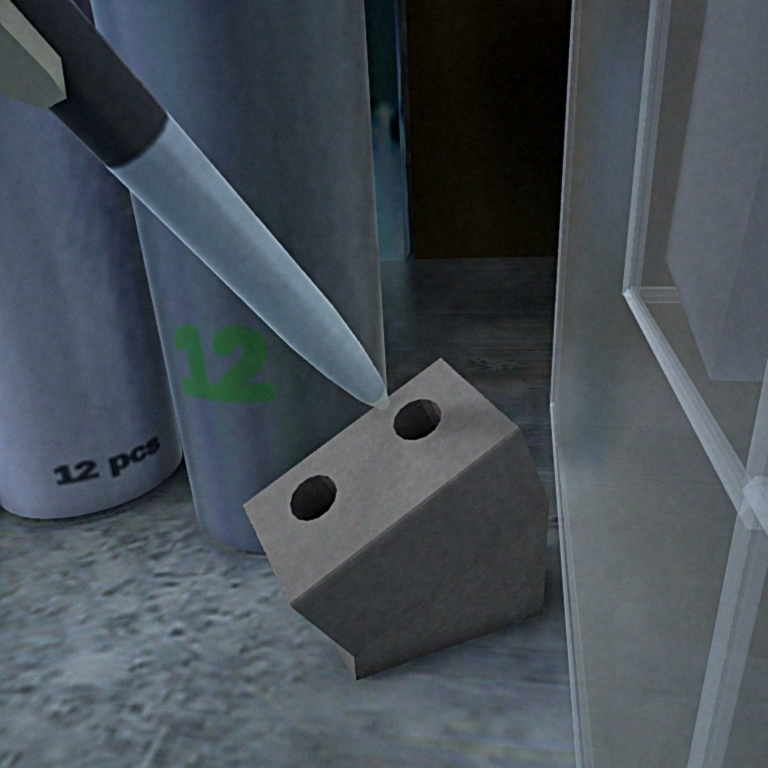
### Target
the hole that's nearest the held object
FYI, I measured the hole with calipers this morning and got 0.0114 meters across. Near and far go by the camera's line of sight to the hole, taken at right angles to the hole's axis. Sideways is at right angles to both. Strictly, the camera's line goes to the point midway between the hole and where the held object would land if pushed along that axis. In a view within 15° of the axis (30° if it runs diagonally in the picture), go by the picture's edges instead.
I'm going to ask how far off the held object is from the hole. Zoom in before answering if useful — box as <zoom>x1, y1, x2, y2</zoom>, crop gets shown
<zoom>260, 310, 480, 530</zoom>
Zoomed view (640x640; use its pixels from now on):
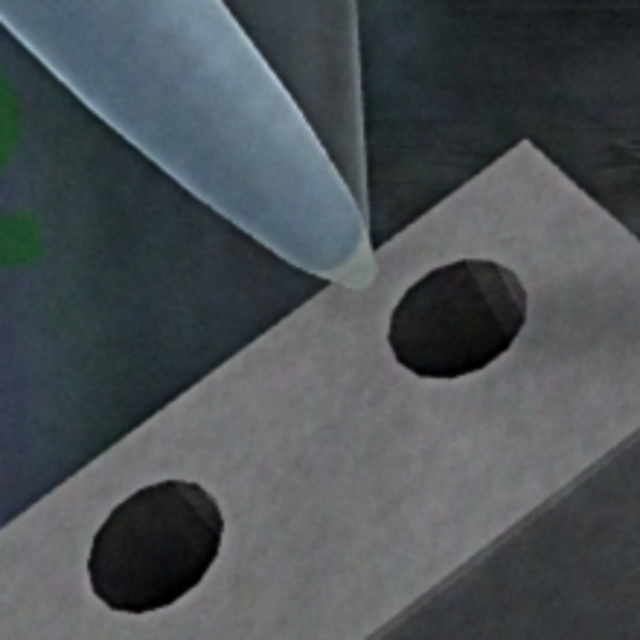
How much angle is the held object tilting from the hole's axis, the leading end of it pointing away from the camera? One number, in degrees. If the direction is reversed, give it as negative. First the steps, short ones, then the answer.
If it were straight, the held object would be seen about 45° from end-on
It's seen about 40° from end-on
Its tail end leans 45 - 40 = 5° nearer to the camera, so its leading end points further from the camera
Answer: +5
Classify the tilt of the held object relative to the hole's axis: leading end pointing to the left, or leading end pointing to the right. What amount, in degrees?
Right, 7°
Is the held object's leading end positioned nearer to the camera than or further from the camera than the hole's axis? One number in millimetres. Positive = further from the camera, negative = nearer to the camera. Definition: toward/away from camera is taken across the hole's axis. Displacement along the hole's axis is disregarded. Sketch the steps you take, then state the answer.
Leading end at (361, 274), hole at (456, 317)
Gap along the axis ≈ 7.4 mm
Pushed straight in, it lands at (397, 331)
Its miss has a component of 18.4 px further from the camera
Scale that way ≈ 9.59 px/mm
Offset = 18.4 / 9.59 = 1.9 mm
Answer: +1.9
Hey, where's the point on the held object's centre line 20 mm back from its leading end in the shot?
(229, 132)
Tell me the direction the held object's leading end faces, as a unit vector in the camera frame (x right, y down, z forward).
[0.44, 0.49, 0.75]
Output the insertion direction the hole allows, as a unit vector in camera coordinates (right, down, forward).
[0.37, 0.62, 0.69]
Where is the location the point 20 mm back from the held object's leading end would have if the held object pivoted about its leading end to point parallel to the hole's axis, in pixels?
(249, 94)
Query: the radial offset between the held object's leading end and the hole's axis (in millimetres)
4.9 mm
